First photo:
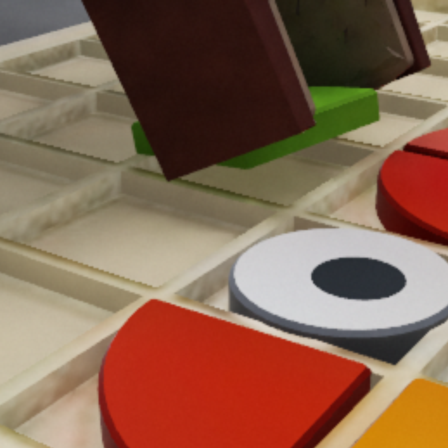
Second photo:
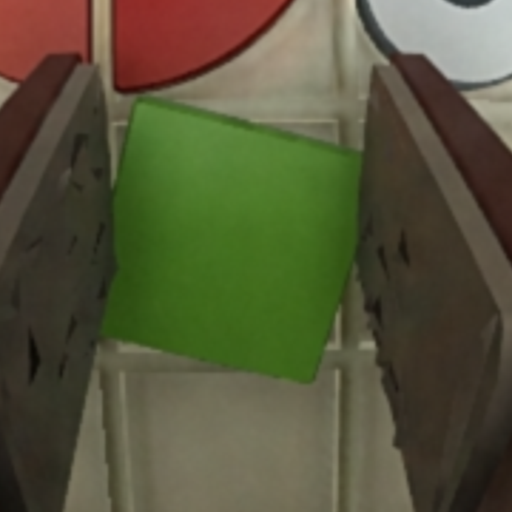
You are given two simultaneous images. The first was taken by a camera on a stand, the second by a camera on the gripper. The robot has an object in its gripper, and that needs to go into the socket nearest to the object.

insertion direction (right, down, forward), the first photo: [-0.01, 0.87, 0.49]
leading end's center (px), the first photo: (256, 136)
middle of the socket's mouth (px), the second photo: (226, 237)
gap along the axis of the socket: 3.5 mm
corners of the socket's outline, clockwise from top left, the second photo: (109, 121), (339, 117), (340, 350), (116, 353)
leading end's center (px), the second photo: (228, 239)
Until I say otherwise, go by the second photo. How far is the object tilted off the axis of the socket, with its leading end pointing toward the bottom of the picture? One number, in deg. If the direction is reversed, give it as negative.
-11
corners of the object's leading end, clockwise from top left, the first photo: (134, 153), (262, 110), (381, 119), (247, 169)
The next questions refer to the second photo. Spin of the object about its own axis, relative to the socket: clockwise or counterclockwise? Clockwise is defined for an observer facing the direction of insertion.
clockwise
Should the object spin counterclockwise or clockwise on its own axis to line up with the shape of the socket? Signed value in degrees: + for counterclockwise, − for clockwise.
16
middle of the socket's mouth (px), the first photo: (255, 158)
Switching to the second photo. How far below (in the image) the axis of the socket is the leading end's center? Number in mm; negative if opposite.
-0.2
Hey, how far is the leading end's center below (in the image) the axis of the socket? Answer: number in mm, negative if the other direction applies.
-0.2
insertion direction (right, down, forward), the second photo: [-0.02, -0.06, 1.00]
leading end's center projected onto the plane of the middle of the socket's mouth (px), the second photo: (228, 236)
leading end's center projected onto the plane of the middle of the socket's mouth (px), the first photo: (255, 159)
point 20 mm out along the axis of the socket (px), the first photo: (257, 22)
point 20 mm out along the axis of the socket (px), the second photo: (224, 259)
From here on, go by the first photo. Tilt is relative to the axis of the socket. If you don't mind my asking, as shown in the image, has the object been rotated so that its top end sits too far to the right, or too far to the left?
Its top end sits 9° too far to the left.
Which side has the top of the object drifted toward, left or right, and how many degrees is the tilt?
Left, 9°
